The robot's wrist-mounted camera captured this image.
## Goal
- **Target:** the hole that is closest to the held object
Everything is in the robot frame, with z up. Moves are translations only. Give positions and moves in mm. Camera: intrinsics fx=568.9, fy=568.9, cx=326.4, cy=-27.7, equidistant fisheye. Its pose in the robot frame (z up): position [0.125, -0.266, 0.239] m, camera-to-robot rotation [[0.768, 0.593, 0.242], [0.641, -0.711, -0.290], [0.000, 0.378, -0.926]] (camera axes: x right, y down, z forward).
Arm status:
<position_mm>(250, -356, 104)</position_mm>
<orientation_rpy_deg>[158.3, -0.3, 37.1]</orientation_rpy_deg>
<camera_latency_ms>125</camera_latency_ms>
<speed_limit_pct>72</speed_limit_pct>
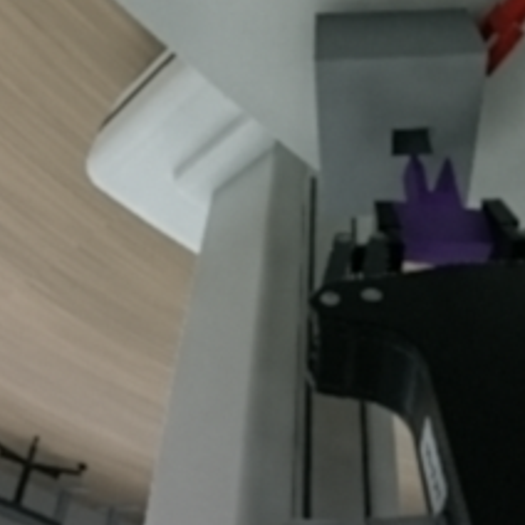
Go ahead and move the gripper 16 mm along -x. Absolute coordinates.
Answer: (234, -356, 104)
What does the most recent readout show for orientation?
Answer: [158.3, -0.3, 37.1]
